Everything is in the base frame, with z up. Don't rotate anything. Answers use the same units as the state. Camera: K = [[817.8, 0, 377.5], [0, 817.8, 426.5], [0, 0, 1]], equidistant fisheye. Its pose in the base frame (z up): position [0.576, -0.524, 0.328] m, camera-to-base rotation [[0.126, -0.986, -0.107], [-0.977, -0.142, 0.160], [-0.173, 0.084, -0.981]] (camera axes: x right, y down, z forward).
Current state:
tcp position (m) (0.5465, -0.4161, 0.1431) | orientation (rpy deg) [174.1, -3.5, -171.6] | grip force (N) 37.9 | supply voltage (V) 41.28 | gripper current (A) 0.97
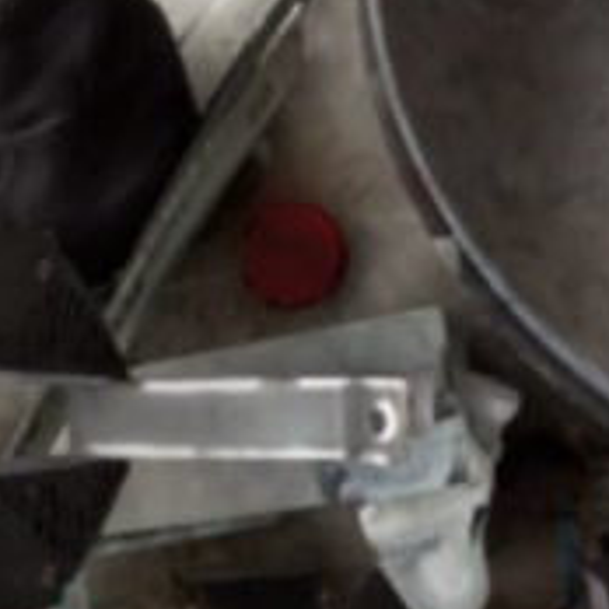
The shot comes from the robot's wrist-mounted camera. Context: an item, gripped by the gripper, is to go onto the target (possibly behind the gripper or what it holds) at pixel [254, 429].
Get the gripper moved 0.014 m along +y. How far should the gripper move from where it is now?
(0.0000, 0.0140, 0.0000)
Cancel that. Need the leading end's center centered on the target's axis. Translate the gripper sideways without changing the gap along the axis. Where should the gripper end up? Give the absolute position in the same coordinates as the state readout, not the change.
(0.5368, -0.4072, 0.1431)
